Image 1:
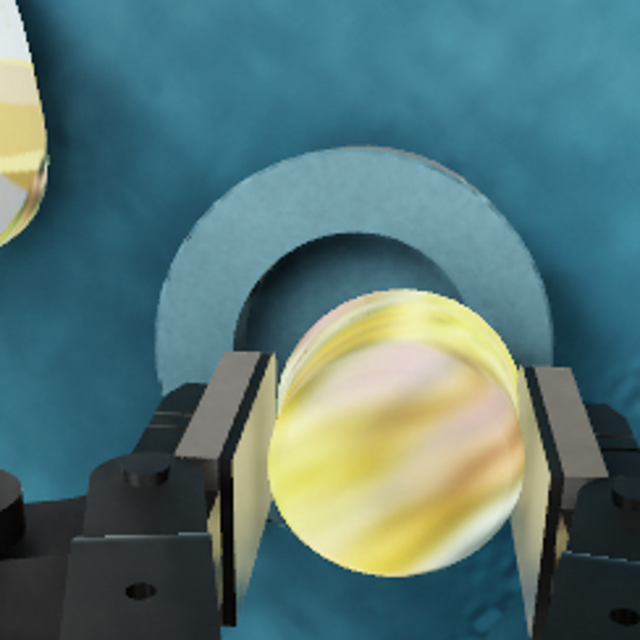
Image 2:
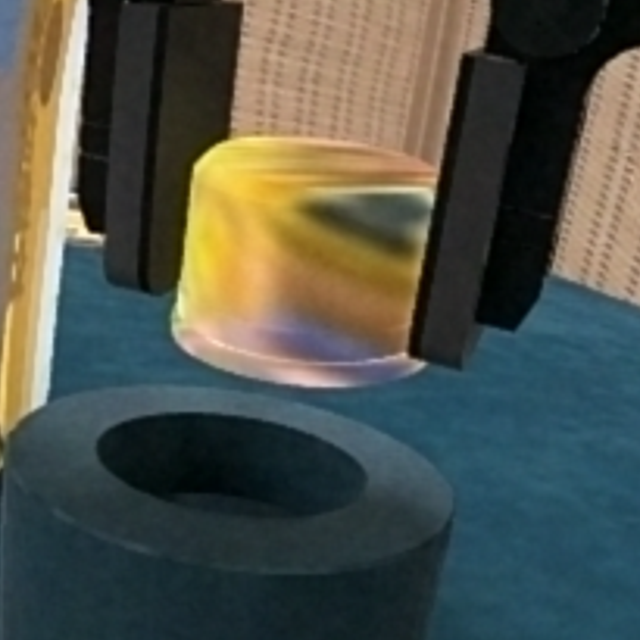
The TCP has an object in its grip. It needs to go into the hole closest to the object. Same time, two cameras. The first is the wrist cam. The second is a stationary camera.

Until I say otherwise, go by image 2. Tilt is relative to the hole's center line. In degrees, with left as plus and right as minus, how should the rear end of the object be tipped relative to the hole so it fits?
-3°

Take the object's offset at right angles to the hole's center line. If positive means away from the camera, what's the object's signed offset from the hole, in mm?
-5.1 mm

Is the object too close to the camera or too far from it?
Too close

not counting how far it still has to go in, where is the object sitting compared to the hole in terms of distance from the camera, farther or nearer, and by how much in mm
nearer, 5.1 mm

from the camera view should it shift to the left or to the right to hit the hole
to the left

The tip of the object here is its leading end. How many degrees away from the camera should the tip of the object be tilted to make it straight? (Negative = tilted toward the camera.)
-9°

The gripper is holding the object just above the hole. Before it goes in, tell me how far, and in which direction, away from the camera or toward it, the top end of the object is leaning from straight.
9 degrees, toward the camera

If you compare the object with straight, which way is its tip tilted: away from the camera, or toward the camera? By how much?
Away from the camera, 9 degrees
